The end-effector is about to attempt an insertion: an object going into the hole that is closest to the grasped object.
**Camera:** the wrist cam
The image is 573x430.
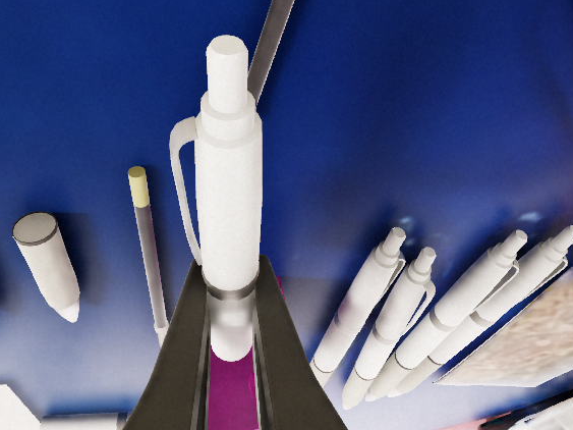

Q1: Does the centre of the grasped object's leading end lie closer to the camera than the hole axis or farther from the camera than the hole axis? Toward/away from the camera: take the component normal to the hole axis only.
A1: farther
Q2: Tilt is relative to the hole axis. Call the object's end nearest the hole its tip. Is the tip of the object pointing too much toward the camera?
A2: No
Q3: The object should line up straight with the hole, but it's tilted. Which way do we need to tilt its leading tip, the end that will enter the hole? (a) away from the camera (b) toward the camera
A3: b
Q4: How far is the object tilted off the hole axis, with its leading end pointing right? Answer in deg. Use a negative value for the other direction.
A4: -5
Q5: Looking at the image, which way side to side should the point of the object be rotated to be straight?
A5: Right
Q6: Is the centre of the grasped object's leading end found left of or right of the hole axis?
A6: left
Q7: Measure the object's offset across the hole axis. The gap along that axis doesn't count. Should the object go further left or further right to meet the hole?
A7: right
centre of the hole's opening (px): [269, 381]
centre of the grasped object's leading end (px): [231, 340]
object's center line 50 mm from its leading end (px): [228, 244]
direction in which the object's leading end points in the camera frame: [-0.08, 0.65, 0.76]
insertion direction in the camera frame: [0.04, 0.70, 0.71]
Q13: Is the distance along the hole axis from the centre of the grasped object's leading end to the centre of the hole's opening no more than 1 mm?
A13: no
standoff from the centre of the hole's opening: 26.9 mm
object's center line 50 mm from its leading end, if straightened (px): [200, 229]
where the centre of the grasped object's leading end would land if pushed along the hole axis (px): [242, 378]
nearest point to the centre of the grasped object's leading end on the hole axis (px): [262, 343]
